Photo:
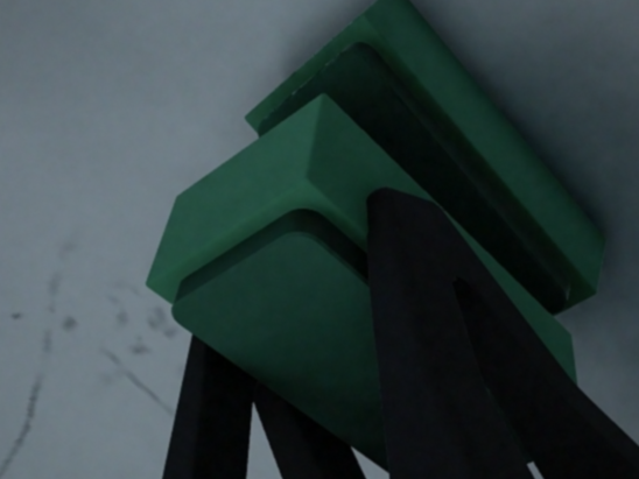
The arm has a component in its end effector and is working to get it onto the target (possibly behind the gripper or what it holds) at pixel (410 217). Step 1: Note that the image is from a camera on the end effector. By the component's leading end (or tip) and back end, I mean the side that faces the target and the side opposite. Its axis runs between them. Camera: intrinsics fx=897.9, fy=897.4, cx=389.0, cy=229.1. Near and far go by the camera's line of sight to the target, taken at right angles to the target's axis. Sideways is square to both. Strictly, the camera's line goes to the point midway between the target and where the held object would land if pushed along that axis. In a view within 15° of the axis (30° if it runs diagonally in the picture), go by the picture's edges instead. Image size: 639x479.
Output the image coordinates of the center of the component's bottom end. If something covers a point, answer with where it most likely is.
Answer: (385, 269)

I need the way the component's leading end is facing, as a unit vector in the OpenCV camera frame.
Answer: [0.06, -0.67, 0.74]

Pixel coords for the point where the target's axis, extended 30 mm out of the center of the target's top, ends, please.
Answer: (355, 314)

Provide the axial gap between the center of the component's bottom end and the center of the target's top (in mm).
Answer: 13

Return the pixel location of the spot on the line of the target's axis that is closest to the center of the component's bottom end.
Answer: (388, 256)

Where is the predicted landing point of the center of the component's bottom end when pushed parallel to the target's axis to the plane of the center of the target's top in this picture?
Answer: (407, 230)

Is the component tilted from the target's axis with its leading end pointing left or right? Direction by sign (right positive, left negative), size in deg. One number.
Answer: -17

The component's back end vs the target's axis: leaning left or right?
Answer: right

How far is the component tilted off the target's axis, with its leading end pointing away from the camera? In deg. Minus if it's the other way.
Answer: -6

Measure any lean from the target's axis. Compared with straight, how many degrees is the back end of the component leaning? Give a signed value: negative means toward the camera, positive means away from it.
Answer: +6°

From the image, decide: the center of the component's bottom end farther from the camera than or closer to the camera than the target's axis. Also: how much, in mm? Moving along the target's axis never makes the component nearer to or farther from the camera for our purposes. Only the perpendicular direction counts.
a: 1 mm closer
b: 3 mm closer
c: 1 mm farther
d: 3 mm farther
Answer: d

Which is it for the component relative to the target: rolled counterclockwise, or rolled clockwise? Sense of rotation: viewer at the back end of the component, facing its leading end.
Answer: clockwise

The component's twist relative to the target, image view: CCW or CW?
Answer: CW

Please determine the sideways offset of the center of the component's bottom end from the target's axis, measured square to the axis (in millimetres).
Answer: 3

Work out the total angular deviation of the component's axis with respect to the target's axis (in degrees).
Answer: 18
